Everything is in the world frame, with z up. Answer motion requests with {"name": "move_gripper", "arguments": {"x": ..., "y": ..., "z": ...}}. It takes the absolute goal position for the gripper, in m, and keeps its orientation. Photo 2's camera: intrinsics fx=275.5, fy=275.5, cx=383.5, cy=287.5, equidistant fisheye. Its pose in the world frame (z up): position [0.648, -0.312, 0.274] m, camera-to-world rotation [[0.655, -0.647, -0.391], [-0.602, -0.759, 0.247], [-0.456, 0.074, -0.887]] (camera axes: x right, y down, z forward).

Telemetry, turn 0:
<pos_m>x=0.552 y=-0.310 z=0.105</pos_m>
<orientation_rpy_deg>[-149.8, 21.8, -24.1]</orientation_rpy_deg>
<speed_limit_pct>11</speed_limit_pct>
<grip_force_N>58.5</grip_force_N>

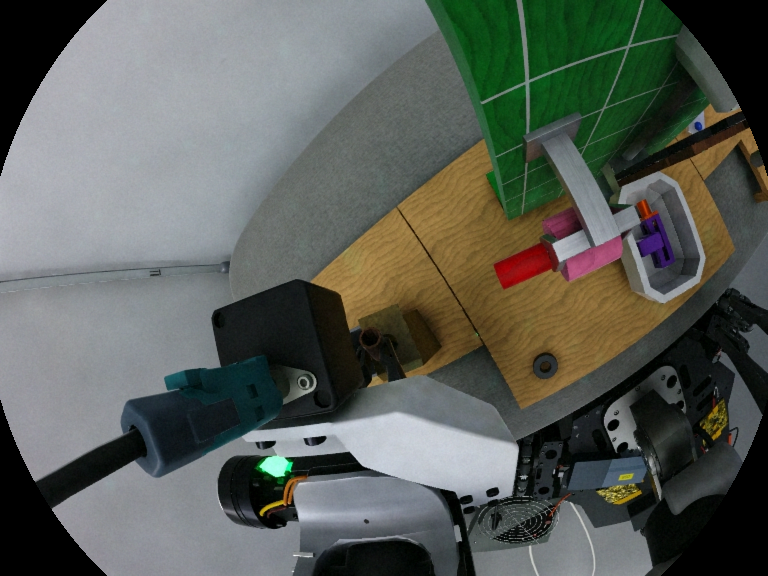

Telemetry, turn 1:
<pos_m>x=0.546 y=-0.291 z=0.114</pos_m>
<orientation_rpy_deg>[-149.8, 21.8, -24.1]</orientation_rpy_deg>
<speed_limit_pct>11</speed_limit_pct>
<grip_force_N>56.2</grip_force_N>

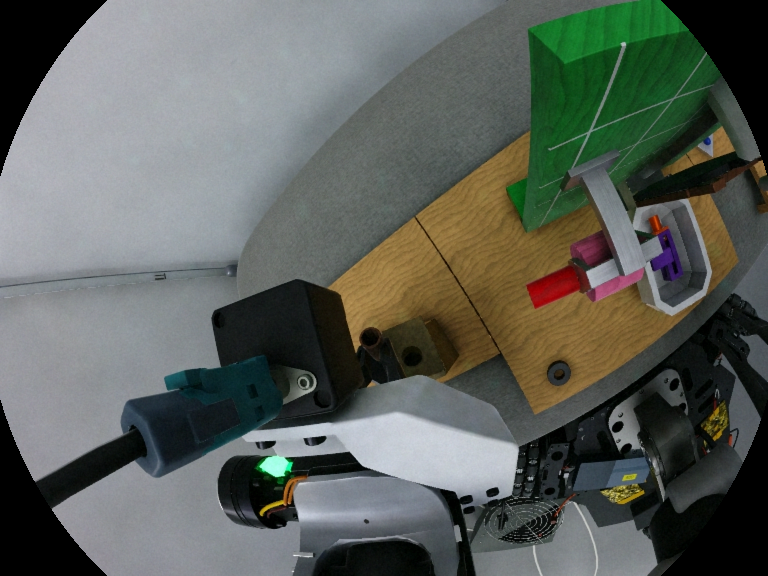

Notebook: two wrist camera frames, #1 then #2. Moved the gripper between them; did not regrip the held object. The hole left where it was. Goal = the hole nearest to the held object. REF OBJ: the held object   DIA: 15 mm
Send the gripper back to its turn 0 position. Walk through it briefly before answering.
Now at x=0.546 y=-0.291 z=0.114
Move by x=0.006 y=-0.019 z=-0.009
x: 0.546 + 0.006 = 0.552
y: -0.291 - 0.019 = -0.310
z: 0.114 - 0.009 = 0.105
Answer: {"name": "move_gripper", "arguments": {"x": 0.552, "y": -0.310, "z": 0.105}}
